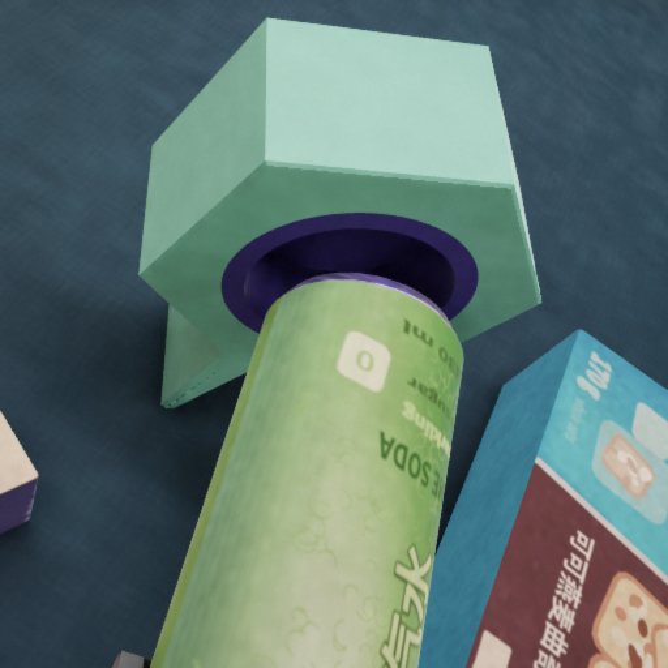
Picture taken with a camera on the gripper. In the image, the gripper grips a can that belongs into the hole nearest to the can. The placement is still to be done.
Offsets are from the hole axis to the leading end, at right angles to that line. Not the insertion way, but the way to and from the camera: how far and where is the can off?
3.4 mm too far from the camera

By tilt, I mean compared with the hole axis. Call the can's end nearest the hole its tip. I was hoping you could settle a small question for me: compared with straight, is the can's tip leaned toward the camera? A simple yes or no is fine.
No

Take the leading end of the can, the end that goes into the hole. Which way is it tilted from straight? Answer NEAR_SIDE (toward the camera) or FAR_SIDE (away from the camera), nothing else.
FAR_SIDE

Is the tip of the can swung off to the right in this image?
Yes.

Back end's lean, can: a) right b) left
b

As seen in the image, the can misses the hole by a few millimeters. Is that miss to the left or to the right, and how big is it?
To the right, 4.4 mm
